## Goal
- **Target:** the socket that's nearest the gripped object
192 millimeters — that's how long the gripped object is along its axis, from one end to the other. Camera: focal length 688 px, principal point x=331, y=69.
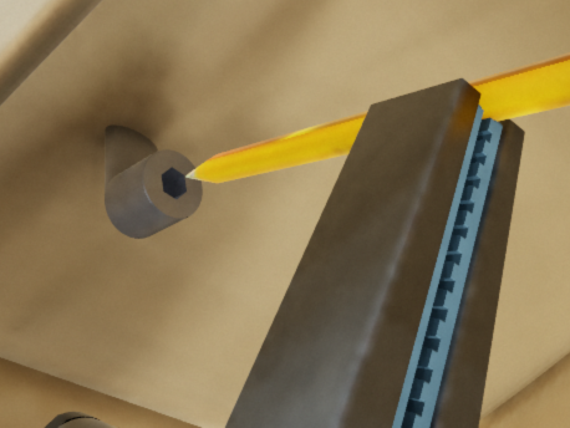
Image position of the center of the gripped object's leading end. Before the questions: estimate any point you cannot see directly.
x=186, y=176
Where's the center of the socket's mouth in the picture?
x=174, y=183
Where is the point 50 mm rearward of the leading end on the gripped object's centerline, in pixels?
x=277, y=153
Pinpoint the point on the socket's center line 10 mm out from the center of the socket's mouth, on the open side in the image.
x=195, y=171
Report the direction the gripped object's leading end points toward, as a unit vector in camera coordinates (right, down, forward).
[-0.60, 0.23, 0.76]
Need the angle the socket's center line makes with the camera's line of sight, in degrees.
43°
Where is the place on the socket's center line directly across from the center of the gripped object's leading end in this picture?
x=186, y=176
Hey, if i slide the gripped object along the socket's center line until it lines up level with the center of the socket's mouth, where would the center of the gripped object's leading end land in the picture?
x=173, y=183
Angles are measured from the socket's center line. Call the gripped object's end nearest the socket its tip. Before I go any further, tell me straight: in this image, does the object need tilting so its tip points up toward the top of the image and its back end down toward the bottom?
No
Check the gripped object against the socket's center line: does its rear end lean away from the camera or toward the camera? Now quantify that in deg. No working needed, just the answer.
toward, 18°
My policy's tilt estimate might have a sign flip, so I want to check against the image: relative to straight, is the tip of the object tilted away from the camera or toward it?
The tip is tilted away from the camera.
